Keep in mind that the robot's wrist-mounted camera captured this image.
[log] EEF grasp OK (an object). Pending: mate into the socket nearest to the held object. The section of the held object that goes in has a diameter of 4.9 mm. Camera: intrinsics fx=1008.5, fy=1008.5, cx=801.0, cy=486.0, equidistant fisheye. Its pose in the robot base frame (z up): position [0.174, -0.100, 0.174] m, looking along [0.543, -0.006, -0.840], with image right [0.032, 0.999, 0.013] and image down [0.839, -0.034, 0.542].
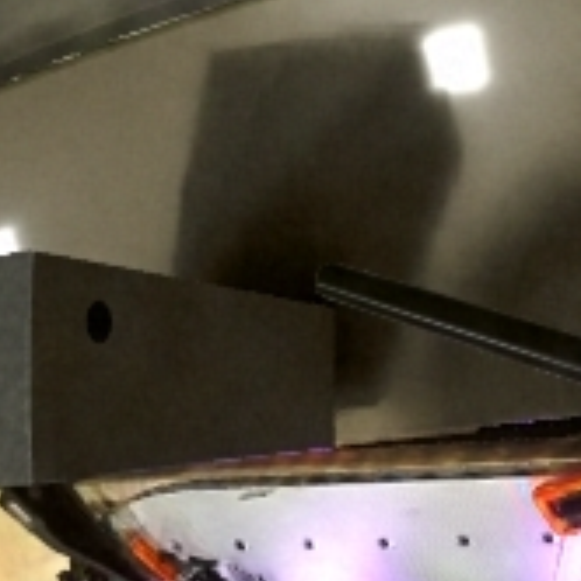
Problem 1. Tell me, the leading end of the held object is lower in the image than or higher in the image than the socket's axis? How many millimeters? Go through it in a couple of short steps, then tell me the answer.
Leading end at (323, 277), socket at (99, 321)
Gap along the axis ≈ 31.6 mm
Pushed straight in, it lands at (127, 294)
Its miss has a component of 24.8 px up in the image
Scale that way ≈ 7.5 px/mm
Offset = 24.8 / 7.5 = 3.3 mm
Answer: higher, 3.3 mm

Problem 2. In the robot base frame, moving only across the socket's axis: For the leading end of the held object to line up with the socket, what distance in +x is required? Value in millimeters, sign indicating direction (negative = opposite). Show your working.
Move down in the image ≈ 3.3 mm, along [0.93, -0.04, 0.36]
Move away from the camera ≈ -6.7 mm, along [0.36, -0.01, -0.93]
x: 3.3 × 0.93 + -6.7 × 0.36 = 0.7 mm
Answer: 0.7

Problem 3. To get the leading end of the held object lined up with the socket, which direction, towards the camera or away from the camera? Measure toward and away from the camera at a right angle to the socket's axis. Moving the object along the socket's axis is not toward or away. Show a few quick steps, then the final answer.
Leading end at (323, 277), socket at (99, 321)
Gap along the axis ≈ 31.6 mm
Pushed straight in, it lands at (127, 294)
Its miss has a component of 29.1 px away from the camera
Scale that way ≈ 4.32 px/mm
Offset = 29.1 / 4.32 = 6.7 mm
Answer: towards

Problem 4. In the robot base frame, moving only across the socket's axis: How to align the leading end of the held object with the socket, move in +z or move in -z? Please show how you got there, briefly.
Move down in the image ≈ 3.3 mm, along [0.93, -0.04, 0.36]
Move away from the camera ≈ -6.7 mm, along [0.36, -0.01, -0.93]
z: 3.3 × 0.36 + -6.7 × -0.93 = 7.4 mm
Answer: +z

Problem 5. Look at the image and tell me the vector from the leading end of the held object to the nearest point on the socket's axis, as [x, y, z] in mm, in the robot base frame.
[0.7, 0.0, 7.5]

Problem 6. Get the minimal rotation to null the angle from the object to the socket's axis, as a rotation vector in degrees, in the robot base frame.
[-17, 1, 11]

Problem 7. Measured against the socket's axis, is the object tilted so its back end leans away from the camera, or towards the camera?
towards

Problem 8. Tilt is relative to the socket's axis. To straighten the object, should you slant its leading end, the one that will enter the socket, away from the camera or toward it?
toward

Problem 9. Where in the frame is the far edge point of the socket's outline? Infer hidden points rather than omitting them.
(111, 320)

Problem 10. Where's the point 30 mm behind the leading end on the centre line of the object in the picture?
(523, 341)

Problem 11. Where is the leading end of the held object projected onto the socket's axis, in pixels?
(300, 306)

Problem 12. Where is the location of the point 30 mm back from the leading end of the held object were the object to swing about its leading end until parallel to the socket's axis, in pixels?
(551, 266)

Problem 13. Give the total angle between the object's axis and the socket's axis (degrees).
21°
